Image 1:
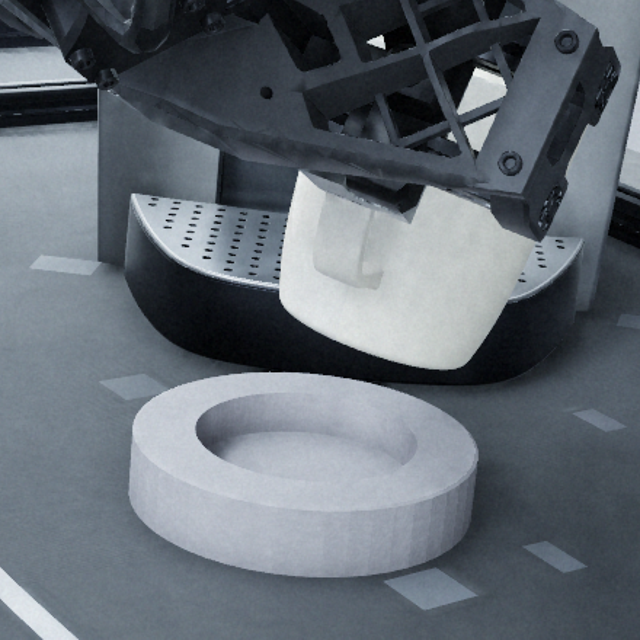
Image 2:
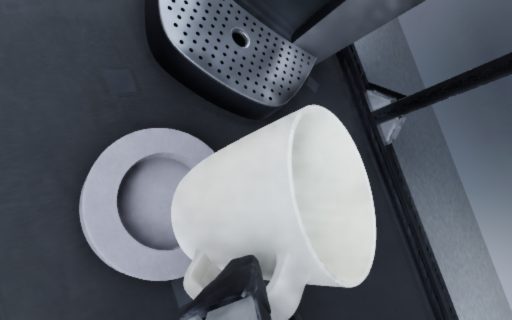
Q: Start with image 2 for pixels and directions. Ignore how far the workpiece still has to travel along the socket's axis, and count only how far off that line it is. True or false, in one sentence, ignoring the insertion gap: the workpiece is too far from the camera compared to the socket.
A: True, it is too far from the camera.

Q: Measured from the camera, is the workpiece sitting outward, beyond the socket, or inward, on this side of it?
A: Outward

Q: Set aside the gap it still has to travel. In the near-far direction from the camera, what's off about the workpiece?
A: It's too far from the camera.

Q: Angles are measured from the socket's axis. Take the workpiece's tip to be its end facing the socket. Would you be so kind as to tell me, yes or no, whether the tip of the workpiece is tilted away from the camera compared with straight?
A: No

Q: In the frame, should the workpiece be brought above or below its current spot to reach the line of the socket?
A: Above
